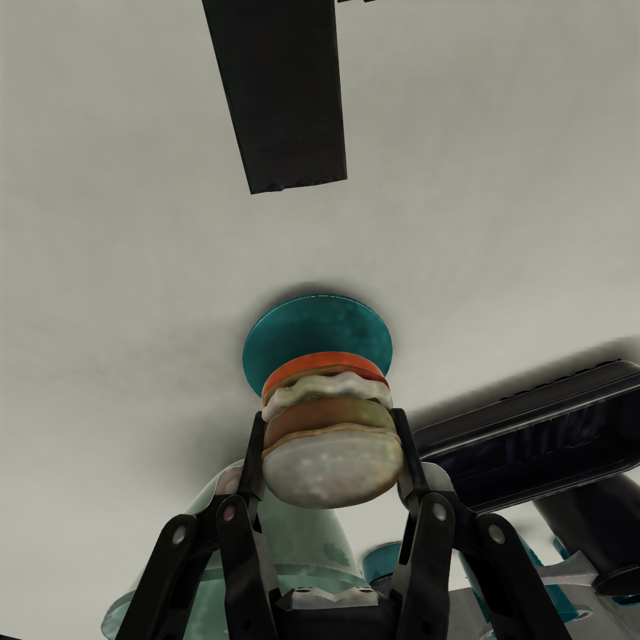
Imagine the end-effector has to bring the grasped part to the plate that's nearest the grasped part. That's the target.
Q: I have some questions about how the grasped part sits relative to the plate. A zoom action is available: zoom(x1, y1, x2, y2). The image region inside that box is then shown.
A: zoom(170, 240, 480, 550)
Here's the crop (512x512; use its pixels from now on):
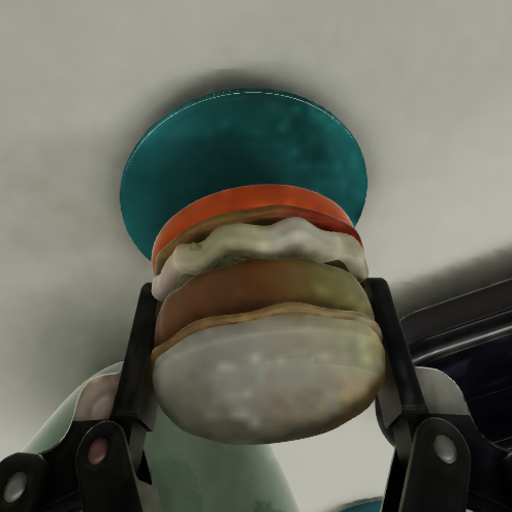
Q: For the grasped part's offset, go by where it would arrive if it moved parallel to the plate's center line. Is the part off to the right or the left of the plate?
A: It's off to the right.
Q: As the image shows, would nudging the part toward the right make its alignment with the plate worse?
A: Yes
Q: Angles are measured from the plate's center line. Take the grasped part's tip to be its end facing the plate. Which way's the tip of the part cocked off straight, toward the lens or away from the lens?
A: Toward
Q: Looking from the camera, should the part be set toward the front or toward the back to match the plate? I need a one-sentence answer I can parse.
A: It should be set toward the front.
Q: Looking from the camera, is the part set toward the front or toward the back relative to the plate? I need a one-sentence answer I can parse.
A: It is set toward the back.
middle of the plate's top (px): (246, 206)
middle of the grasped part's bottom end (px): (253, 243)
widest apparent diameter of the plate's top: 249 px
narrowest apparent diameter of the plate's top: 199 px
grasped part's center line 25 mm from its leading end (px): (261, 308)
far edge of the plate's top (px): (258, 290)
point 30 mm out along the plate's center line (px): (254, 262)
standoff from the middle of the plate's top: 11.5 mm
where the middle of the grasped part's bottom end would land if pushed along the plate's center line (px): (250, 224)
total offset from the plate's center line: 9.9 mm
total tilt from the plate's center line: 14°
